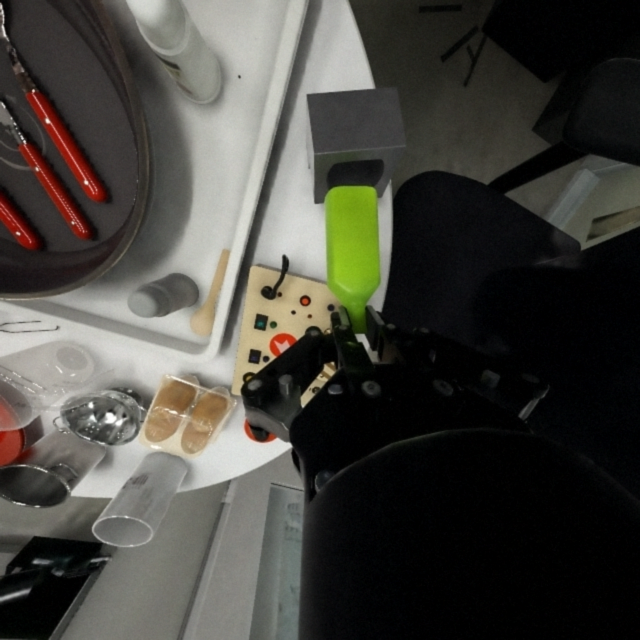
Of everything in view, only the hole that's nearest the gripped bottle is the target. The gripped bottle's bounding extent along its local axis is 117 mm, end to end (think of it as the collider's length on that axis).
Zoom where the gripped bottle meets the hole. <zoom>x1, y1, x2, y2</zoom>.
<zoom>230, 130, 470, 370</zoom>
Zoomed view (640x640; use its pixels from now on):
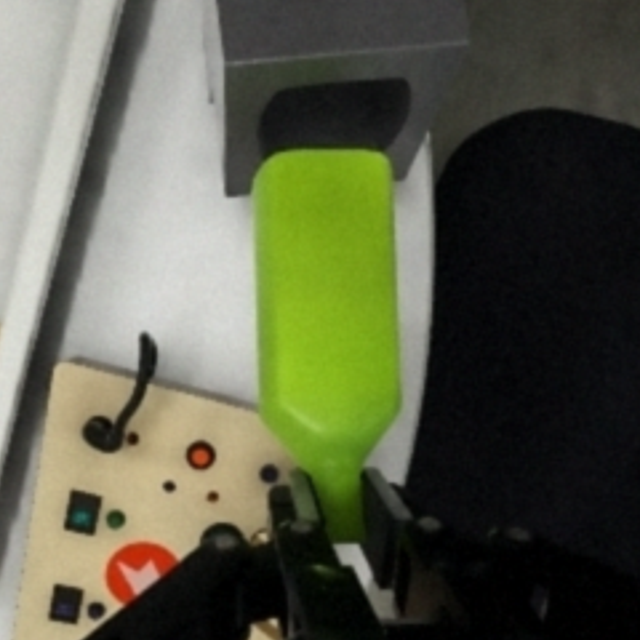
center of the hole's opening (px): (332, 126)
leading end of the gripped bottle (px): (320, 182)
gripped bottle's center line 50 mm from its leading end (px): (326, 331)
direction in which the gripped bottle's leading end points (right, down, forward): [-0.02, -1.00, 0.08]
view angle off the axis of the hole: 51.4°
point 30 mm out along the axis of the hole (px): (344, 214)
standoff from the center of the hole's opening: 16 mm
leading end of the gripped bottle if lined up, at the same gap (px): (338, 173)
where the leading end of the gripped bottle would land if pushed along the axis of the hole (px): (314, 136)
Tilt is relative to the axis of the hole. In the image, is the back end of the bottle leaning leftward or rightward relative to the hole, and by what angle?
Leftward, 5.5°
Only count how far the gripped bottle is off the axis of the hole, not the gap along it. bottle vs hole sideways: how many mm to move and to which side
6 mm, right
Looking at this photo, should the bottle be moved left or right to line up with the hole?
It should be moved right.
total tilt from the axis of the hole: 5.6°
